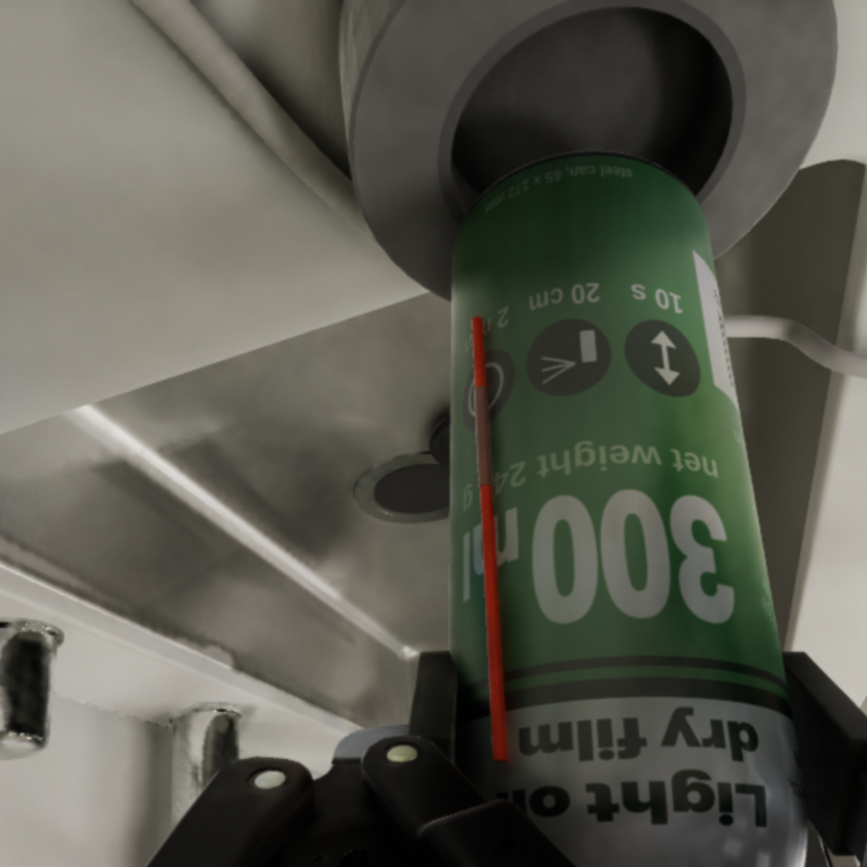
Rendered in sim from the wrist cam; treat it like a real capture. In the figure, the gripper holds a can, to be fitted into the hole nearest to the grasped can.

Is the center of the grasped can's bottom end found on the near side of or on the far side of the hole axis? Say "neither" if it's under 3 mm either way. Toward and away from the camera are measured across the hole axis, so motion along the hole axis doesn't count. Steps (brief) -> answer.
Leading end at (577, 253), hole at (590, 153)
Gap along the axis ≈ 5.2 mm
Pushed straight in, it lands at (573, 238)
Its miss has a component of 73.5 px to the far side
Scale that way ≈ 3.11 px/mm
Offset = 73.5 / 3.11 = 23.6 mm
Answer: Far side
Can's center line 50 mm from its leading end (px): (590, 411)
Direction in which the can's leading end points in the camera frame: [-0.01, -0.90, 0.43]
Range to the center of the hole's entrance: 21.5 cm
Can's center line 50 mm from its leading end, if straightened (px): (619, 407)
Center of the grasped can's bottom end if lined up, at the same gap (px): (595, 168)
